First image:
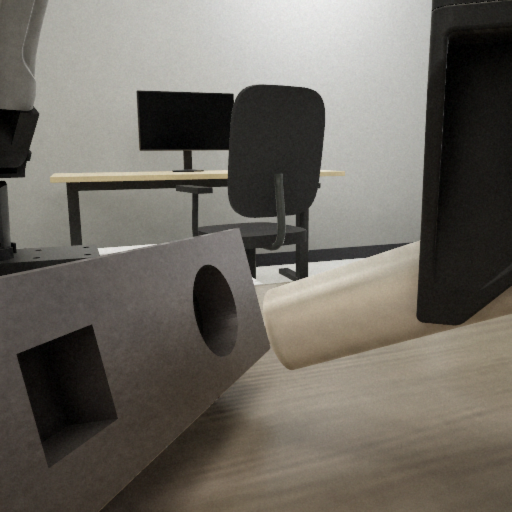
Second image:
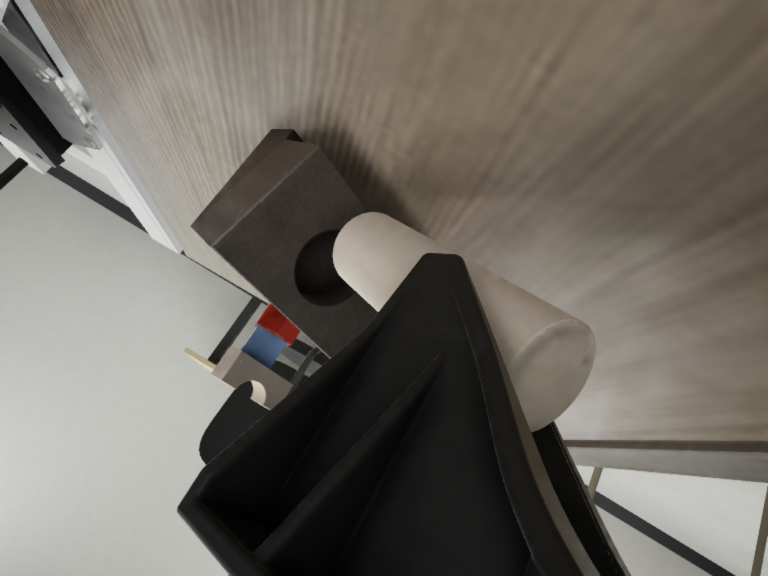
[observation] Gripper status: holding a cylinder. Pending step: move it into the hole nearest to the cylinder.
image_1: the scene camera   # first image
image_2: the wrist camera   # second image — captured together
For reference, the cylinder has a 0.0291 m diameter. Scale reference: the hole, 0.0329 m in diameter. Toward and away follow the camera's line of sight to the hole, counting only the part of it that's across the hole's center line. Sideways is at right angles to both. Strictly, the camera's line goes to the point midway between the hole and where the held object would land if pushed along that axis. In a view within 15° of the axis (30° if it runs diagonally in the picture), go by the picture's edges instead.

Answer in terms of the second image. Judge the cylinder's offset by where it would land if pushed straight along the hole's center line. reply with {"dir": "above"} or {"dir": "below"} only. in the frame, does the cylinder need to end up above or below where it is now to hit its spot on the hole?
{"dir": "below"}
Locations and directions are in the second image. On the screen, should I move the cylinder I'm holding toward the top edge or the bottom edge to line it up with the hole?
bottom
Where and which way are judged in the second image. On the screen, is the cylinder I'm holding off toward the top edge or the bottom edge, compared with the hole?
top
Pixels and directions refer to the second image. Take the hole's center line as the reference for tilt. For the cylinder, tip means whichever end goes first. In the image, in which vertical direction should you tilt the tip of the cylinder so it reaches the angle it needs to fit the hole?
Down
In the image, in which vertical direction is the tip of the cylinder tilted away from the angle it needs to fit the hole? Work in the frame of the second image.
Up
